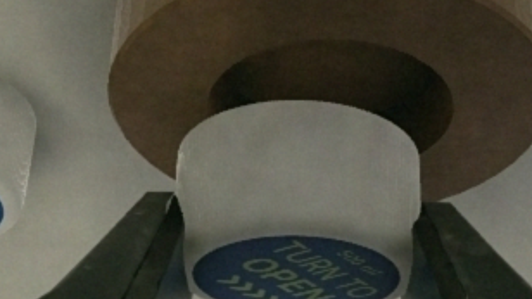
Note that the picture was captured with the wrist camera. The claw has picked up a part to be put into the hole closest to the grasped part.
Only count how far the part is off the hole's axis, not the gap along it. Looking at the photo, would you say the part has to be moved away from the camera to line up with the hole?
No

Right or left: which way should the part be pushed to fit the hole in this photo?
It should be pushed to the right.

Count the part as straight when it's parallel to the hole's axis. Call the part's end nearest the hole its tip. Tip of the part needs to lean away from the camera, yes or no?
Yes

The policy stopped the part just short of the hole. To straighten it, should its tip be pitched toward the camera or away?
Its tip should be pitched away from the camera.
